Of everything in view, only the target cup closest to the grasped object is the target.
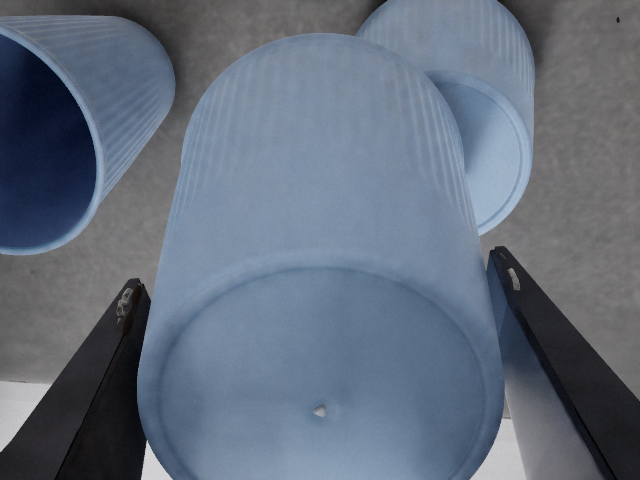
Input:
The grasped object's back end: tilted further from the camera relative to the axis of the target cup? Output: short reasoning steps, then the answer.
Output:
Leading end at [322, 177]
50 mm back along its center line: [321, 251]
If it were straight, that would be at [289, 254]
The difference has a component of 9.0 px nearer to the camera
At about 3.76 px/mm, that's 9.0 / 3.76 = 2.4 mm
Its back end leans asin(2.4 / 50) = 3° that way, so its leading end points further from the camera
Answer: No

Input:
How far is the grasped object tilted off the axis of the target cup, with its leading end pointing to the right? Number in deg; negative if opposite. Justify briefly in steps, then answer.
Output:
Leading end at [322, 177]
50 mm back along its center line: [321, 251]
If it were straight, that would be at [289, 254]
The difference has a component of 31.2 px to the right
At about 4.28 px/mm, that's 31.2 / 4.28 = 7.3 mm
Its back end leans asin(7.3 / 50) = 8° that way, so its leading end points to the left
Answer: -8

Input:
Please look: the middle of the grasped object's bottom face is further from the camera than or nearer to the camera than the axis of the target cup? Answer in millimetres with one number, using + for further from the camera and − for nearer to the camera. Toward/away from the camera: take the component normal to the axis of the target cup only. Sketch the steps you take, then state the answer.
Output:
Leading end at [322, 177], target cup at [436, 164]
Gap along the axis ≈ 9.4 mm
Pushed straight on, it lands at [327, 167]
Its miss has a component of 25.1 px further from the camera
Scale that way ≈ 3.06 px/mm
Offset = 25.1 / 3.06 = 8.2 mm
Answer: 8.2

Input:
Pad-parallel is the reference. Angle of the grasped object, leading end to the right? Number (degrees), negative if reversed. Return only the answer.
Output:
1

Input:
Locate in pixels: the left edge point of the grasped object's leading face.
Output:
[182, 154]

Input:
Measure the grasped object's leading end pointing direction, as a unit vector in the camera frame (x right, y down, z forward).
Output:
[0.01, -0.43, 0.90]

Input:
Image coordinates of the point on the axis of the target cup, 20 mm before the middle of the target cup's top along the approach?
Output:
[436, 189]

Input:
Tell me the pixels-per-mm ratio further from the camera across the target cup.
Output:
3.1
